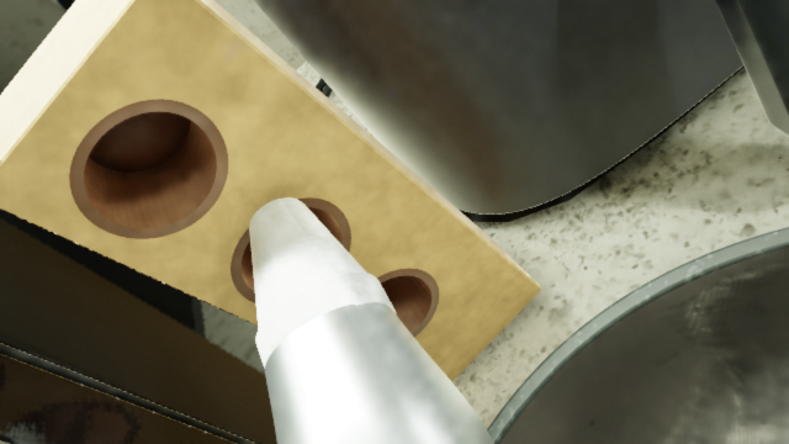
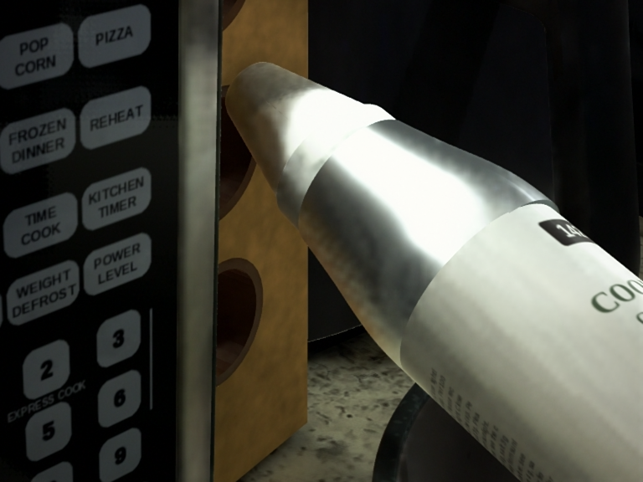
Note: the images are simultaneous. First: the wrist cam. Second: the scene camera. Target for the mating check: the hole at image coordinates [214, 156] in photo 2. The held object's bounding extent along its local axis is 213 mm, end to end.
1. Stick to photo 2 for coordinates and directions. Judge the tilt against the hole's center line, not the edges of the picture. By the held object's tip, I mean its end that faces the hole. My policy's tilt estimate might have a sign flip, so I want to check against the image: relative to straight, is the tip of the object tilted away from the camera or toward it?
The tip is tilted away from the camera.
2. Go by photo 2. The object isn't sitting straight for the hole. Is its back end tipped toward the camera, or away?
Toward
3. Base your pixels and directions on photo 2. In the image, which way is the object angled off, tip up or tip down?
Tip up
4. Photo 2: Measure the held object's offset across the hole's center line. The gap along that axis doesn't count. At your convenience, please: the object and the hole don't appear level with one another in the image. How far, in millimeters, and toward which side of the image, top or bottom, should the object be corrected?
Toward the bottom, 21.3 mm
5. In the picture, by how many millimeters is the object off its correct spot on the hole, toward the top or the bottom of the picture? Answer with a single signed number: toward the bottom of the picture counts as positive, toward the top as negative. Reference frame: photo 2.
-21.3 mm
